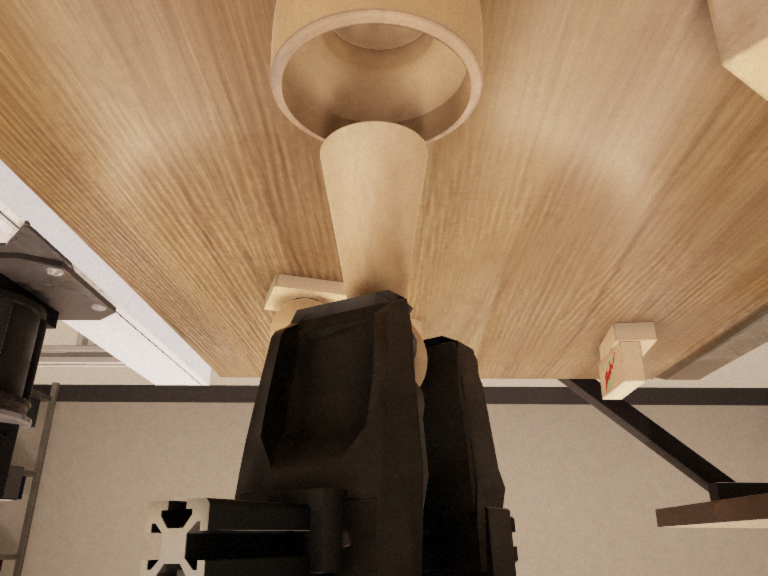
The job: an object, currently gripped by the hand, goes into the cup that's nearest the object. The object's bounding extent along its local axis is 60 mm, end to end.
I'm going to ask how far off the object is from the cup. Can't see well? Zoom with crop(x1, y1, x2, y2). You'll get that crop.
crop(170, 40, 560, 430)
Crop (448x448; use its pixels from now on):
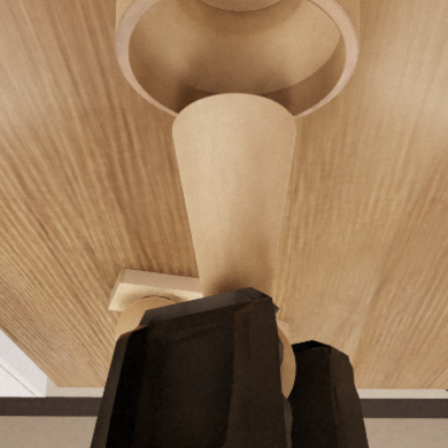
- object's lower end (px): [234, 131]
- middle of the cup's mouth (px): [237, 61]
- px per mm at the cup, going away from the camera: 3.3
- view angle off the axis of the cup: 51°
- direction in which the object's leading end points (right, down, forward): [-0.02, -0.92, 0.39]
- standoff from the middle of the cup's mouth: 10.7 mm
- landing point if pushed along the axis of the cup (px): [235, 87]
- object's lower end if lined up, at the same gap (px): [236, 106]
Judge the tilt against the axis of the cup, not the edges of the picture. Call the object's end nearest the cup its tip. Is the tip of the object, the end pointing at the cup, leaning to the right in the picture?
No
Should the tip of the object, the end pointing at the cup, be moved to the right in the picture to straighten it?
Yes
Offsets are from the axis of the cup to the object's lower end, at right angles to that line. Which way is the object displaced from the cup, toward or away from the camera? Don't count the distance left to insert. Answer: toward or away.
away
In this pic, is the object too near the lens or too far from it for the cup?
Too far
